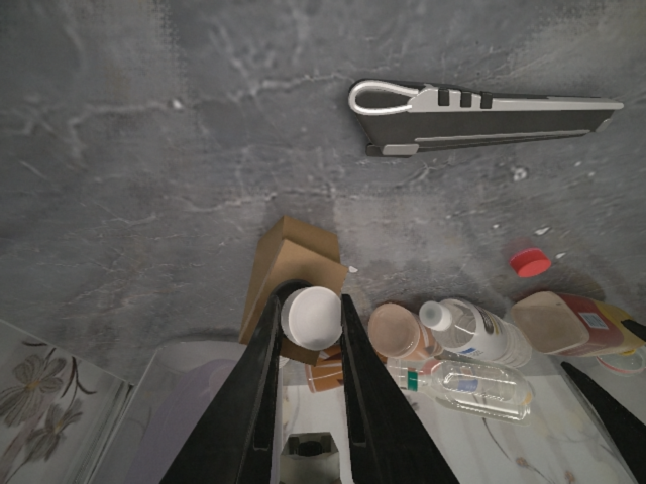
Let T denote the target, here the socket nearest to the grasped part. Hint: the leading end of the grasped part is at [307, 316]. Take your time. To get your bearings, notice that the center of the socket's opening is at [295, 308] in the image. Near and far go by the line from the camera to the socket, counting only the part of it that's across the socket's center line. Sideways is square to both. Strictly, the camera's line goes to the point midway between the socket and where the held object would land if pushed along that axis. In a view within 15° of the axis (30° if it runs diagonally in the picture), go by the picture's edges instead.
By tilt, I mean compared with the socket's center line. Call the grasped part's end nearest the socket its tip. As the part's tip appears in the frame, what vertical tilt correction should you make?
Tip tilted up
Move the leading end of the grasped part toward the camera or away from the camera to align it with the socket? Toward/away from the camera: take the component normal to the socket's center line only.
toward
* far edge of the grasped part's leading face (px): [330, 327]
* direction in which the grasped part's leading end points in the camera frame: [-0.37, 0.25, 0.90]
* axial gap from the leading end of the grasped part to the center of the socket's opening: 23.1 mm
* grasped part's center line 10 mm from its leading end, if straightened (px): [313, 318]
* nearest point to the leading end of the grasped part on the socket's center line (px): [305, 313]
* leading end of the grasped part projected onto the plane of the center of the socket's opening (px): [297, 310]
